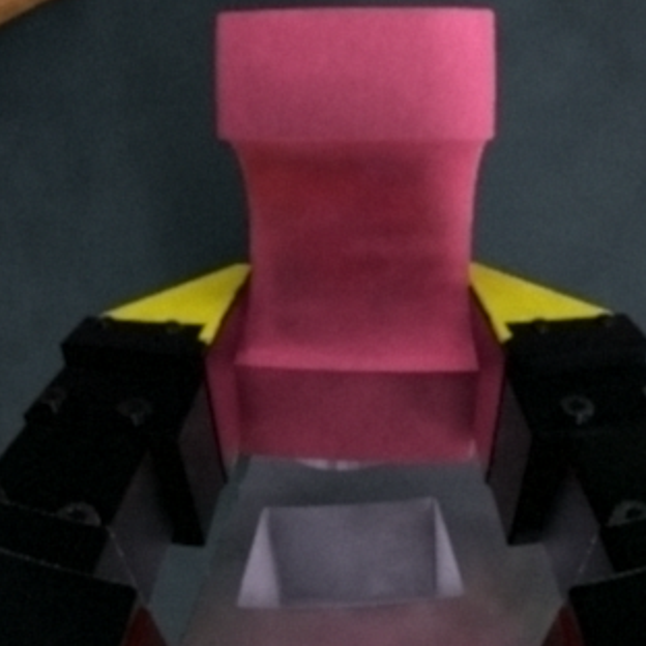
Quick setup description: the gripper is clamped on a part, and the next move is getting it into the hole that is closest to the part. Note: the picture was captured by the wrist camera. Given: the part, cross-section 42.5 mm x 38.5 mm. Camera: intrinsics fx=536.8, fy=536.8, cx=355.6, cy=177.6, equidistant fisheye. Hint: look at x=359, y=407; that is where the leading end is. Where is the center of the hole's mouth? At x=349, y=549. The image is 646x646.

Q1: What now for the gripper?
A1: Tilt the part's back end 4° left and 11° away from the camera, pivoting on its leading end. Twist it 4° counterclockwise, as seen from its back end. Move the part 5 mm left and 3 mm toward the camera. Then slide it straight in.
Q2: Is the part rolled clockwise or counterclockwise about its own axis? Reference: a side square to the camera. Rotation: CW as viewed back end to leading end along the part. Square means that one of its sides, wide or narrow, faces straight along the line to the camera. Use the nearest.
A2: Clockwise
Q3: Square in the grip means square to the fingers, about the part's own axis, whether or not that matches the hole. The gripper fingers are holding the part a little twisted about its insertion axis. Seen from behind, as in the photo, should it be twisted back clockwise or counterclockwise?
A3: Counterclockwise
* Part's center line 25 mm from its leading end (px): x=359, y=299
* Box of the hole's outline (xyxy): [235, 497, 465, 606]
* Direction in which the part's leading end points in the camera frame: [0.00, 0.99, 0.13]
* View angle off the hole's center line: 53°
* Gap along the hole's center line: 36 mm
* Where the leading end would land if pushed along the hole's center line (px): x=370, y=541
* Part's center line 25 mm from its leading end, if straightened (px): x=350, y=293
